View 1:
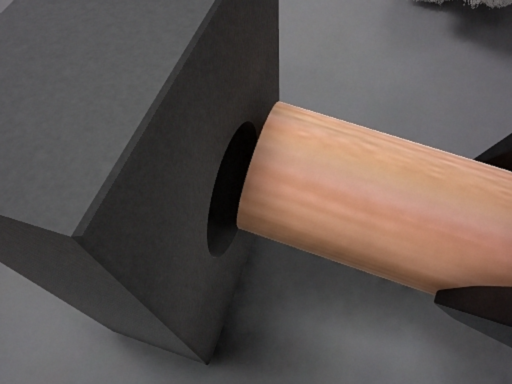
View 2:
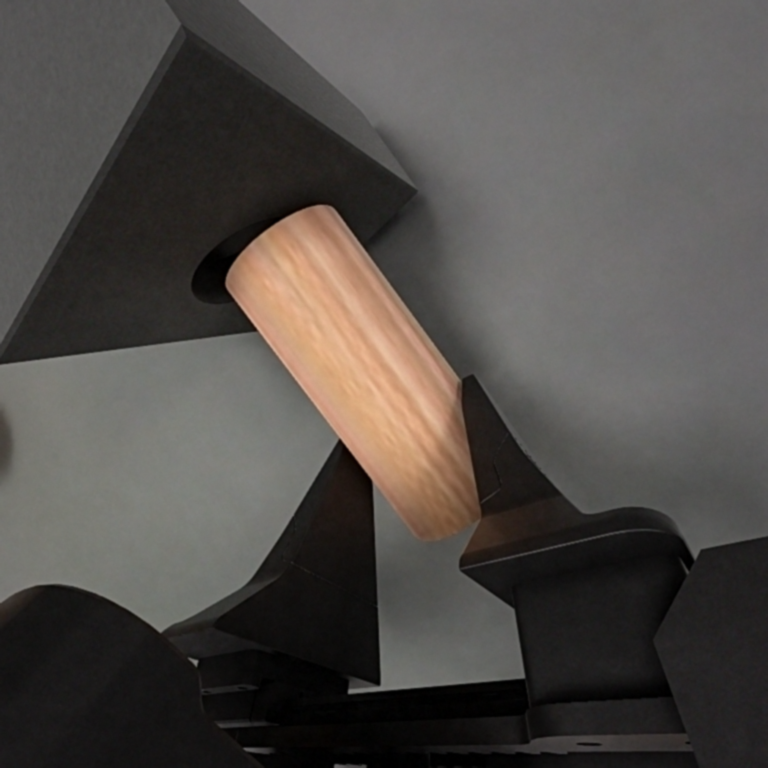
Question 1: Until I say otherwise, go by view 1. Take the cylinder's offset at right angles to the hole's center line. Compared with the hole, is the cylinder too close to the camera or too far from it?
Too far

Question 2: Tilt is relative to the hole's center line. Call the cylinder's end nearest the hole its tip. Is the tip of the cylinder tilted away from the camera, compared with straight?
No

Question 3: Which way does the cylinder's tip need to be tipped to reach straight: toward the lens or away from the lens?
Away from the lens, by 6°.

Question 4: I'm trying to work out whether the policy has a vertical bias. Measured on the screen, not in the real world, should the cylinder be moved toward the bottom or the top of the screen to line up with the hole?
Bottom

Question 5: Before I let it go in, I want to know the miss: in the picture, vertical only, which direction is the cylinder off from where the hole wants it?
Up

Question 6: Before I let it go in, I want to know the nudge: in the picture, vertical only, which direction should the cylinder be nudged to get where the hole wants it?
Down

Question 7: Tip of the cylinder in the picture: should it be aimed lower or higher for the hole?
lower

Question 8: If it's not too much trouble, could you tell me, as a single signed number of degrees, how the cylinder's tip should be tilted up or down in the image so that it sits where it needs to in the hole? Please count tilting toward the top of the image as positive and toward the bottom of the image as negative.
-4°

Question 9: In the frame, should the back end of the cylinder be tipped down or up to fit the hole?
up
